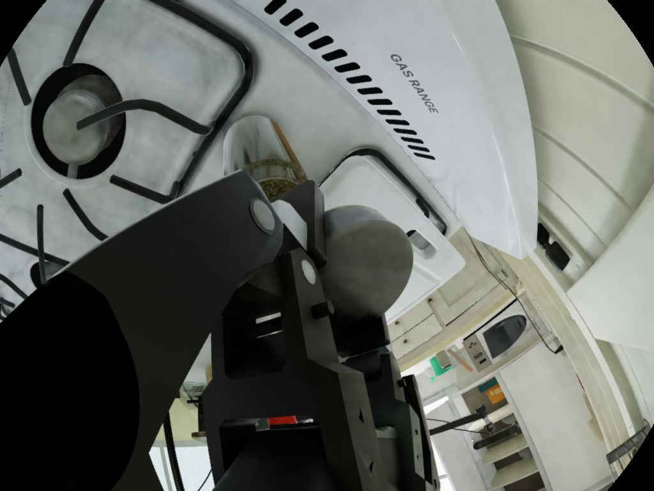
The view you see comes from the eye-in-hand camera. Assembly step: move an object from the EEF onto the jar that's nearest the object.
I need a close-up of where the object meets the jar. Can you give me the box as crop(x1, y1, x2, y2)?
crop(140, 100, 390, 350)
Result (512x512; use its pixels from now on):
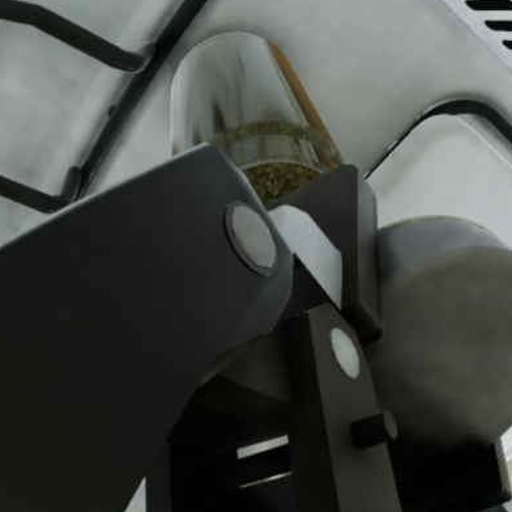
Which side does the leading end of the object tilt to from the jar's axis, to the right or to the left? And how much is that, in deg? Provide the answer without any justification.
Left, 8°
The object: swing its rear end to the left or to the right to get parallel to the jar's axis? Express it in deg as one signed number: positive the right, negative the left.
-8
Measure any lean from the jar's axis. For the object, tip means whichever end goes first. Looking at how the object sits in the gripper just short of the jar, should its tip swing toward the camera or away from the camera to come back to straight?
Its tip should swing 15° toward the camera.
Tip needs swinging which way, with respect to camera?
Toward the camera.
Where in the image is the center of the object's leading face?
x=413, y=337
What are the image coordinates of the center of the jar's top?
x=272, y=233
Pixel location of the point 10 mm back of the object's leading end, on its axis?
x=440, y=369
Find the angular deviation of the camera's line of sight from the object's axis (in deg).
43°
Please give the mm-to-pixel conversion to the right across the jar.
4.4
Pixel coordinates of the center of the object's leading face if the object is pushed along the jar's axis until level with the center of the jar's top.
x=347, y=203
